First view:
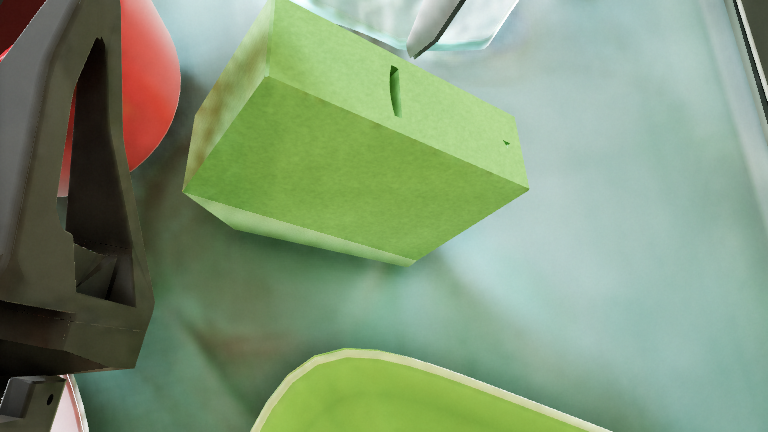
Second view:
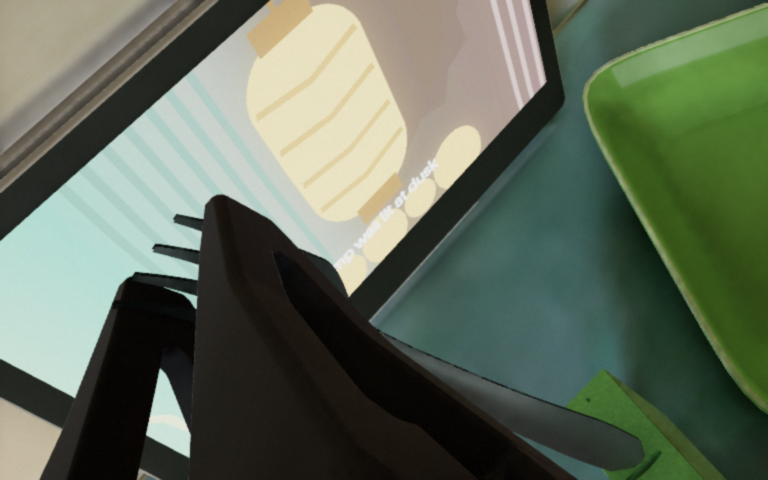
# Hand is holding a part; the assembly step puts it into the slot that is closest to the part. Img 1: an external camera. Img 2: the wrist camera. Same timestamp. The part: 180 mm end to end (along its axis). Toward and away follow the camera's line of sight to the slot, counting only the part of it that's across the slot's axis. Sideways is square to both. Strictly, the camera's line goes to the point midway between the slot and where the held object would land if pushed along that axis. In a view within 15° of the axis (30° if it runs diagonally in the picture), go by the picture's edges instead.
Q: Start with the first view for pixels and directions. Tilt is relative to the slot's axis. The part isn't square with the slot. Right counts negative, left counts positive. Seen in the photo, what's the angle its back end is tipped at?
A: 9°

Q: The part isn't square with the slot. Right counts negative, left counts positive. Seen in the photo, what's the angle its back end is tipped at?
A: 9°

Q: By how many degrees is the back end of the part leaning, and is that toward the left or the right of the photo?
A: 9°, toward the left.

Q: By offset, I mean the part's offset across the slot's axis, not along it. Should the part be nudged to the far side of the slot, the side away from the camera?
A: Yes

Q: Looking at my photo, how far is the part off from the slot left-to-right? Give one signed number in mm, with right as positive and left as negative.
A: -4 mm
